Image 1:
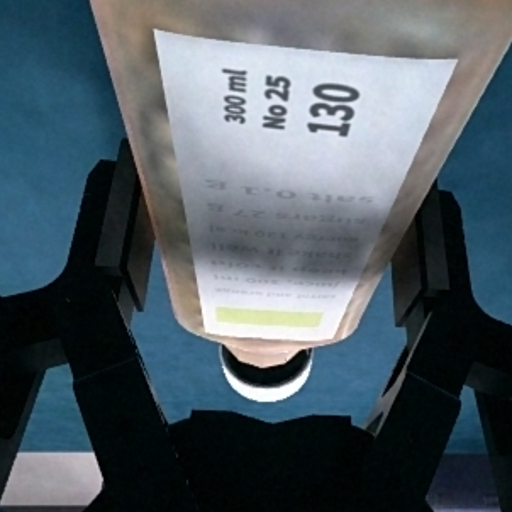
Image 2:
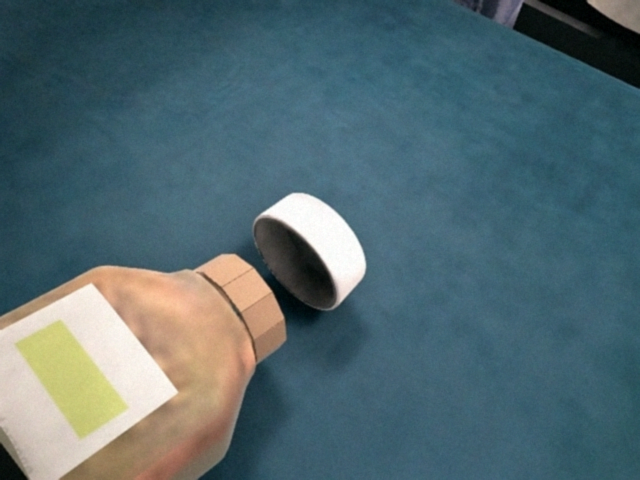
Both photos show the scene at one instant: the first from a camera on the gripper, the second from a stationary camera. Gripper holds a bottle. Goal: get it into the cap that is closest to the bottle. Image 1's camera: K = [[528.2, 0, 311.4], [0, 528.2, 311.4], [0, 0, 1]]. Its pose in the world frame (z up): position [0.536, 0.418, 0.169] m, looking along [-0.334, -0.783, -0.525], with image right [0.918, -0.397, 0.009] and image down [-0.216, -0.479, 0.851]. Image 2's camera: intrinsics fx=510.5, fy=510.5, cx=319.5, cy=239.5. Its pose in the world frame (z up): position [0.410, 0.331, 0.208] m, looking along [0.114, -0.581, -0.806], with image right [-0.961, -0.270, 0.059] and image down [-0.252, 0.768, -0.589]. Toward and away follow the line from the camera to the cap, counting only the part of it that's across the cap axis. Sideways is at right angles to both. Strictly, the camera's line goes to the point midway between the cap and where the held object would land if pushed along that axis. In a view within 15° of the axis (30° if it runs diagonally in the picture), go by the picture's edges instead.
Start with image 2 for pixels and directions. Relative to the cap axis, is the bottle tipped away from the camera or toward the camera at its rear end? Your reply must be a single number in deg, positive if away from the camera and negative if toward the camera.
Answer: -6
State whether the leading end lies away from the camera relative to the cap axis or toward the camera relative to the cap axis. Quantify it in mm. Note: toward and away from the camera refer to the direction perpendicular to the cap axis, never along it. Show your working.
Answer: Image 2: leading end at [250, 301], cap at [293, 265]
Image 1: leading end at [264, 325], cap at [266, 345]
Let g be the gap along the axis, d the offset away from image 2's camera, and s the offset downward in image 2
s ≈ -0.4 mm
In image 2 it looks 18.4 mm out along the axis: 0.91 g + 0.41 d = 18.4
In image 1 it looks 8.3 mm out along the axis: 0.47 g + 0.77 d + 0.42 s = 8.3
Solving: g = 21.1 mm, d = -1.9 mm
Answer: Toward, 1.9 mm
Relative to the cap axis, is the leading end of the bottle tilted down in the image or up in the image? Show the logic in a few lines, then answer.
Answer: Leading end at [250, 301]
50 mm back along its center line: [105, 395]
If it were straight, that would be at [119, 415]
The difference has a component of 24.0 px up in the image
At about 3.63 px/mm, that's 24.0 / 3.63 = 6.6 mm
Its rear end leans asin(6.6 / 50) = 8° that way, so its leading end points down in the image
Answer: Down
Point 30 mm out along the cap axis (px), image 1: [264, 309]
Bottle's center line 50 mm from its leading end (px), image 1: [271, 266]
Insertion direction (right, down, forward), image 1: [-0.04, 0.53, 0.85]
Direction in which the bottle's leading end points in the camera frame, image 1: [-0.13, 0.40, 0.91]
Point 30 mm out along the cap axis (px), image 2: [229, 321]
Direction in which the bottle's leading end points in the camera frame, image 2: [0.71, -0.44, 0.55]
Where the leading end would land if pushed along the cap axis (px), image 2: [294, 262]
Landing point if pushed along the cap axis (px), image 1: [265, 349]
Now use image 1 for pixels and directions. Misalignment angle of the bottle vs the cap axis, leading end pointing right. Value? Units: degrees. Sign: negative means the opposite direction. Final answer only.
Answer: -4
